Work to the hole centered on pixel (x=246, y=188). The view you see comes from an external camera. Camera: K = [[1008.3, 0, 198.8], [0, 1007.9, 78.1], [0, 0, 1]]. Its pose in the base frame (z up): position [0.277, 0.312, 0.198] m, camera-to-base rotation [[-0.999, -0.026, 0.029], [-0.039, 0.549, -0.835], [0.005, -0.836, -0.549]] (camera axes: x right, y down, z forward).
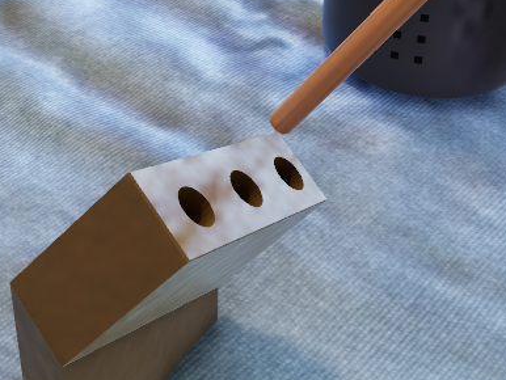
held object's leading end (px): (276, 128)
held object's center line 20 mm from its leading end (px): (341, 64)
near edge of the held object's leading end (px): (273, 130)
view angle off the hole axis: 62°
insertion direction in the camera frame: [-0.65, 0.62, 0.44]
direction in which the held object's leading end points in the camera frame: [-0.66, 0.69, 0.30]
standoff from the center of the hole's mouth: 11.8 mm
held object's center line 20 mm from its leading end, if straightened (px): (342, 70)
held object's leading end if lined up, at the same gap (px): (284, 156)
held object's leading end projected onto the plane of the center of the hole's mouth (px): (239, 160)

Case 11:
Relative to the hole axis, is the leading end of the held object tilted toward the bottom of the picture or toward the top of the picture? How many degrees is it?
down, 4°

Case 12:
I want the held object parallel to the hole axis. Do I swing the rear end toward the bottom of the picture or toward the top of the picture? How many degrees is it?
down, 4°

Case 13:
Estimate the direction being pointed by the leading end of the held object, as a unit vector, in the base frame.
[0.65, 0.15, -0.74]

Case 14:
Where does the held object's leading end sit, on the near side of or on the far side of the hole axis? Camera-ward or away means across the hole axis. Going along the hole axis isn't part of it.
far side

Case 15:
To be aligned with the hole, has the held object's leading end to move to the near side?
yes

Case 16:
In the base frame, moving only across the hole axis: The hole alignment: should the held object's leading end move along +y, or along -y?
+y

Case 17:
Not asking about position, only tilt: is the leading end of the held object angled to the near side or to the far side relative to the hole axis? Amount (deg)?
near side, 8°

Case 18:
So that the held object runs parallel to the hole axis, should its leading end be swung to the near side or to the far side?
far side

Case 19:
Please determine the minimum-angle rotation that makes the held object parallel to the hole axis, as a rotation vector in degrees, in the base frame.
[-7, 1, -6]
